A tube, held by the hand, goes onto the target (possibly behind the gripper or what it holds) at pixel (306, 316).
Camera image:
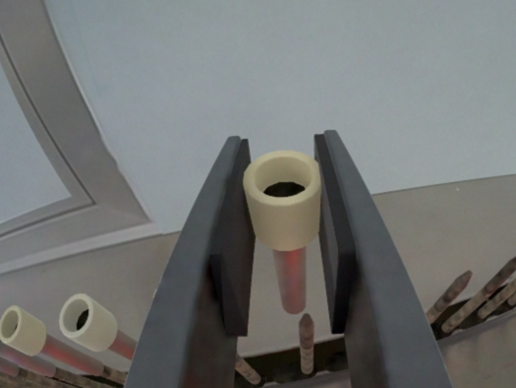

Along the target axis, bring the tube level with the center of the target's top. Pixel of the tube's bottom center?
[294, 307]

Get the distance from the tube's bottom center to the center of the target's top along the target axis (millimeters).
6.1 mm

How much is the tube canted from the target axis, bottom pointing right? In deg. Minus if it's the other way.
0

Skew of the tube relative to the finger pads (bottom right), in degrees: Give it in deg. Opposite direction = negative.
0

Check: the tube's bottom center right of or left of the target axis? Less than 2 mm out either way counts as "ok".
left

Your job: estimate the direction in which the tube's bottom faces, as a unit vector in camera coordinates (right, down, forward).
[0.02, 0.56, 0.83]

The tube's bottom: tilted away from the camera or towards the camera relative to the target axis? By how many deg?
away, 1°

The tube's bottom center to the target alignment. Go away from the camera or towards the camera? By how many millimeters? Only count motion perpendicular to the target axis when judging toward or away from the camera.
towards, 5.5 mm

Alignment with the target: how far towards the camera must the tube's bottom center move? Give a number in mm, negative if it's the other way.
+5.5

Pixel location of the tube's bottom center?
[294, 303]

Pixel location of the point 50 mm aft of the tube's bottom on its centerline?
[289, 249]

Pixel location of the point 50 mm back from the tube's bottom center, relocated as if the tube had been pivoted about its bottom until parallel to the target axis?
[288, 248]
